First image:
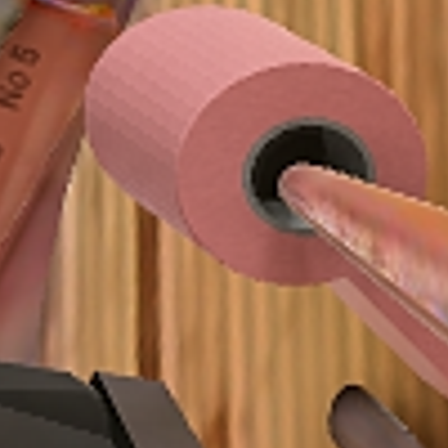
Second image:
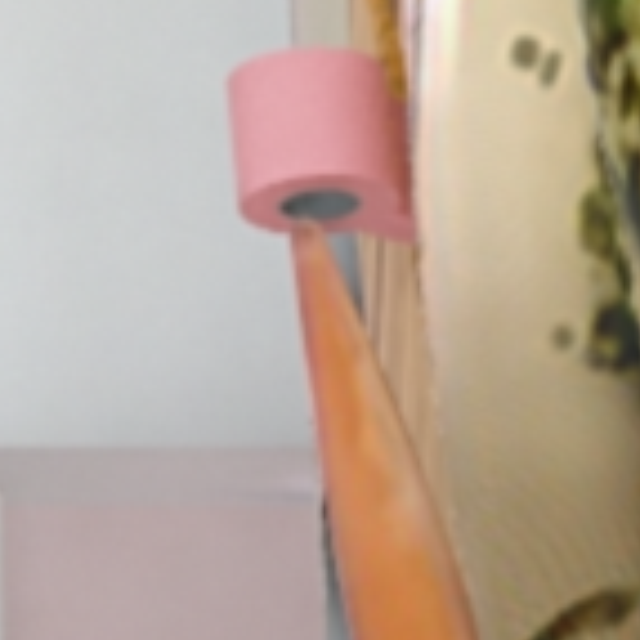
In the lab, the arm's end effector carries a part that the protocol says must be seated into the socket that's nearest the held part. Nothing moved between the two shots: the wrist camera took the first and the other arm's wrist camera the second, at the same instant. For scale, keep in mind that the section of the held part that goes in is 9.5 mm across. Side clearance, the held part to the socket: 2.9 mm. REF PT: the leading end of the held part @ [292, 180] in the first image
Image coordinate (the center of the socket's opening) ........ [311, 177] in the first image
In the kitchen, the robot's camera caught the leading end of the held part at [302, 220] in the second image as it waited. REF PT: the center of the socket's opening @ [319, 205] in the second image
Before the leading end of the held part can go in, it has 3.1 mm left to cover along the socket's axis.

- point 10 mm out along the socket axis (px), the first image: [347, 200]
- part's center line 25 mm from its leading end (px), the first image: [413, 249]
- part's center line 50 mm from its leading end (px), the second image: [365, 454]
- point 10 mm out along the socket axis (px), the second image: [324, 251]
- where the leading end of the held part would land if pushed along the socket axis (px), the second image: [300, 206]
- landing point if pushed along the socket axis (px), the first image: [281, 172]
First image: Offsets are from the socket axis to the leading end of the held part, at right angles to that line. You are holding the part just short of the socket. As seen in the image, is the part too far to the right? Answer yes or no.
No
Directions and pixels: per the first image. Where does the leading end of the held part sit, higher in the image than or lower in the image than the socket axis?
higher
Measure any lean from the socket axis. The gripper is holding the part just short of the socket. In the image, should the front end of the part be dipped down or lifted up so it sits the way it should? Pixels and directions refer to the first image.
down
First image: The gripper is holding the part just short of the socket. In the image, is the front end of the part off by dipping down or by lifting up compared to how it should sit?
up
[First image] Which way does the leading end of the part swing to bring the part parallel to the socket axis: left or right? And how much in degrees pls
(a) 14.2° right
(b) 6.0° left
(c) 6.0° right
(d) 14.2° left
c
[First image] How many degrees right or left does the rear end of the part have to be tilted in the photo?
6.0° left.
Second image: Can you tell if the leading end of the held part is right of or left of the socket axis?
left
